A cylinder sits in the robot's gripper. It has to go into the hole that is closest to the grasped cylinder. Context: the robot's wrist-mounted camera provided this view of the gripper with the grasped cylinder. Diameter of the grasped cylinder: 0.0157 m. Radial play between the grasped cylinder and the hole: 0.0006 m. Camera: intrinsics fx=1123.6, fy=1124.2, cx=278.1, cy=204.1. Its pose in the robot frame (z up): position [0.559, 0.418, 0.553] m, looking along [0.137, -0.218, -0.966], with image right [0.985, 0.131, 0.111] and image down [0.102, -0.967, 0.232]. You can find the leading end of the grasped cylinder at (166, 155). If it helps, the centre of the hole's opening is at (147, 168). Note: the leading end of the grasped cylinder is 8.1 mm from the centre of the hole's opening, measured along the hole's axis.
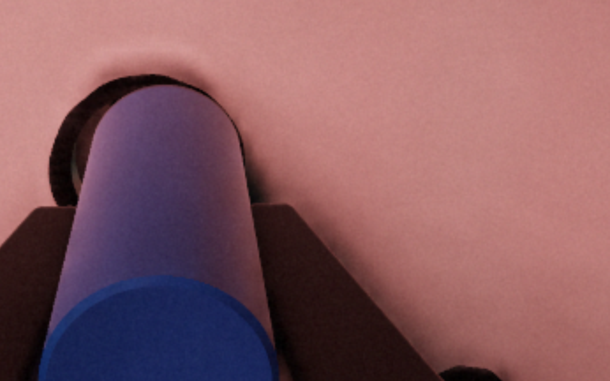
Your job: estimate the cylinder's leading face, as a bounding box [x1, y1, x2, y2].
[91, 83, 240, 224]
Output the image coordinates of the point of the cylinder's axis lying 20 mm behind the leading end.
(164, 224)
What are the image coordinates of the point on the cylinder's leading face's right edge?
(240, 154)
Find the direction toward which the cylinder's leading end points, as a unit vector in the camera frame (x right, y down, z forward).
[-0.08, -0.35, 0.93]
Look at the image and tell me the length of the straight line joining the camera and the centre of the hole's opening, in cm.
12.9 cm
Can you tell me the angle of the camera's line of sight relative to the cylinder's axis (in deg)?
18
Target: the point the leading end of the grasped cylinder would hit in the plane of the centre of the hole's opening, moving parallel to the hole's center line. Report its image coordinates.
(165, 141)
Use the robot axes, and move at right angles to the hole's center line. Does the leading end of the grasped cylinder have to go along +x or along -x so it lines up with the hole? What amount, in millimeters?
1.7 mm -x
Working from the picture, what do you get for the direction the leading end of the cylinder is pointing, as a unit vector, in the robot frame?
[0.01, 0.12, -0.99]
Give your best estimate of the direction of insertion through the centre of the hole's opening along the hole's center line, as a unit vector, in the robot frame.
[0.00, 0.00, -1.00]
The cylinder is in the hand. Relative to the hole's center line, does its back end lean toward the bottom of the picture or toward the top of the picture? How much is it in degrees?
7° down
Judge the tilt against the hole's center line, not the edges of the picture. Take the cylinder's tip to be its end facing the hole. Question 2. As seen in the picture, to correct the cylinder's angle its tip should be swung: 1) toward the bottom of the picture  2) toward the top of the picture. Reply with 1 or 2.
1
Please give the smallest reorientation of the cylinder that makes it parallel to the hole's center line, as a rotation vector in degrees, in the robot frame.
[-7, 1, 0]
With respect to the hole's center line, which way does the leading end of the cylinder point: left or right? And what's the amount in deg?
1° right
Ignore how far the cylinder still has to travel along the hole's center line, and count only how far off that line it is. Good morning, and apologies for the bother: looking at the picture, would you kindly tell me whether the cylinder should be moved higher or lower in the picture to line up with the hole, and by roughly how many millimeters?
Lower, by 3.0 mm
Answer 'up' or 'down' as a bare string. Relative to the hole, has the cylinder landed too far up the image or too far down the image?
up
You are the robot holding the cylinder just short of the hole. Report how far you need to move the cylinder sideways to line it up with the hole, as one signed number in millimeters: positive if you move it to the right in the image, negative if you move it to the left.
-2.1 mm
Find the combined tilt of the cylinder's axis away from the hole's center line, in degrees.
7
